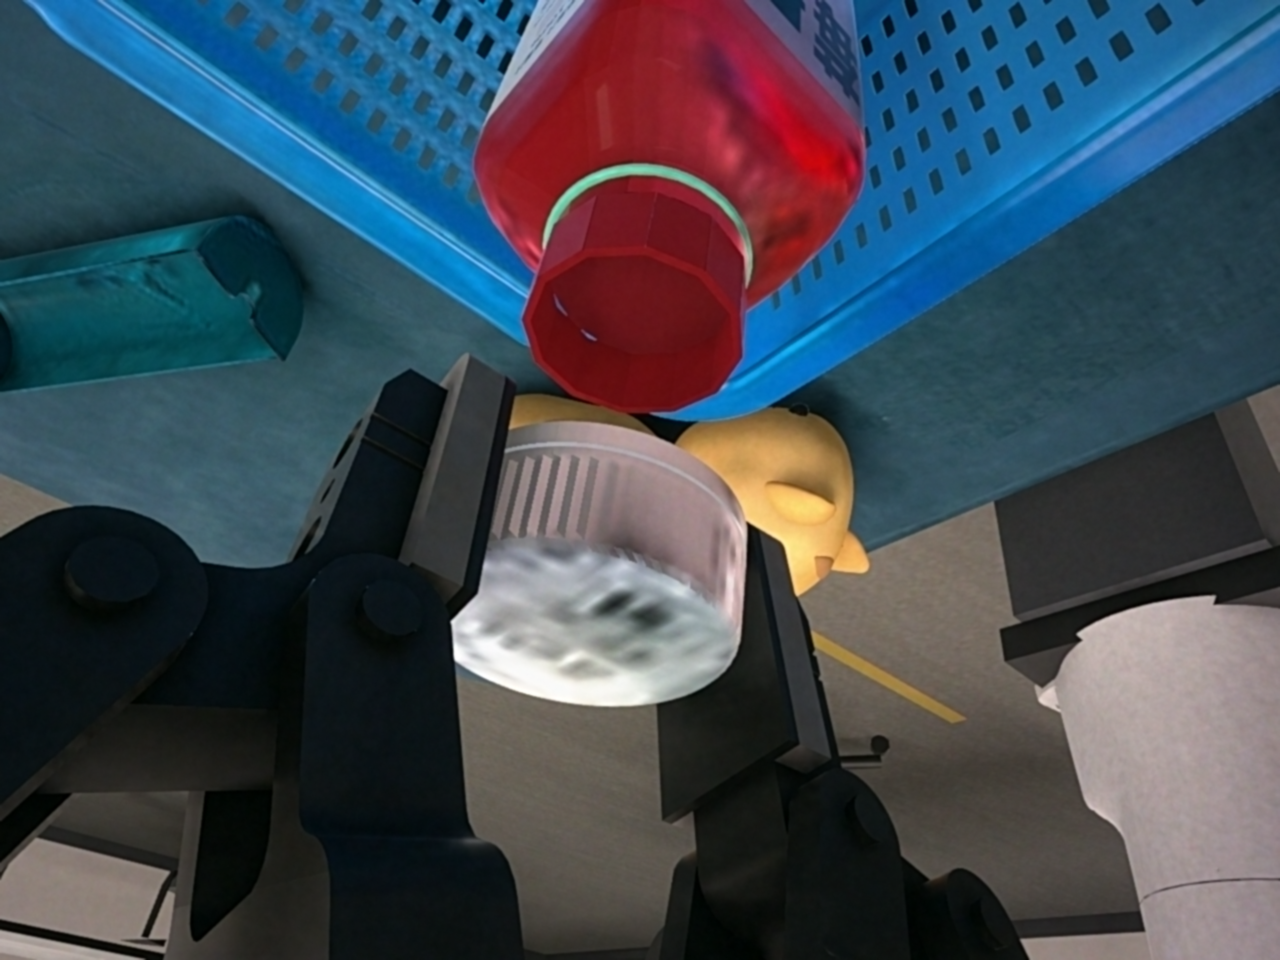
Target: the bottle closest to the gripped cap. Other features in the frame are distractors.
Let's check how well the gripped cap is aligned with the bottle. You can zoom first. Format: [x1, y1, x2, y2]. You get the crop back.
[350, 100, 990, 740]
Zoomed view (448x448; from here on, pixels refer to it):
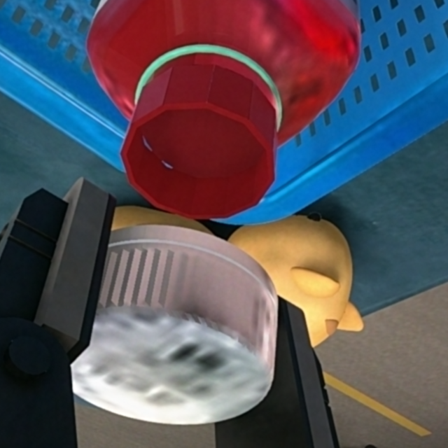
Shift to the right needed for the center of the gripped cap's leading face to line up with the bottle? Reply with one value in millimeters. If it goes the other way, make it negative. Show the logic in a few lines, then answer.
Leading end at (171, 298), bottle at (197, 166)
Gap along the axis ≈ 33.1 mm
Pushed straight on, it lands at (194, 177)
Its miss has a component of 1.6 px to the left
Scale that way ≈ 4.53 px/mm
Offset = 1.6 / 4.53 = 0.4 mm
Answer: 0.4
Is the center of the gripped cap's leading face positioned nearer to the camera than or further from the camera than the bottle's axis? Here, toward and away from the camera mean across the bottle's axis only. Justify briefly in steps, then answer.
Leading end at (171, 298), bottle at (197, 166)
Gap along the axis ≈ 33.1 mm
Pushed straight on, it lands at (194, 177)
Its miss has a component of 11.1 px further from the camera
Scale that way ≈ 3.32 px/mm
Offset = 11.1 / 3.32 = 3.3 mm
Answer: further
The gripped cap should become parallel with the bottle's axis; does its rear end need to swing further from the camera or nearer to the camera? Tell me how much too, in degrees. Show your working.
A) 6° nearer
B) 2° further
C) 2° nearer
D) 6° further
Leading end at (171, 298)
10 mm back along its center line: (163, 343)
If it were straight, that would be at (162, 344)
The difference has a component of 0.8 px nearer to the camera
At about 2.79 px/mm, that's 0.8 / 2.79 = 0.3 mm
Its rear end leans asin(0.3 / 10) = 2° that way, so its leading end points further from the camera
Answer: B
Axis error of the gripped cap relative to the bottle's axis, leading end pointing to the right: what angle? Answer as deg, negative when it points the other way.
-1
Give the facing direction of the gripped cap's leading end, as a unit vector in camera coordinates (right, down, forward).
[0.11, -0.77, 0.63]
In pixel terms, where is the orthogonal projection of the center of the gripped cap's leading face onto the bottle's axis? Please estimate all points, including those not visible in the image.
(174, 288)
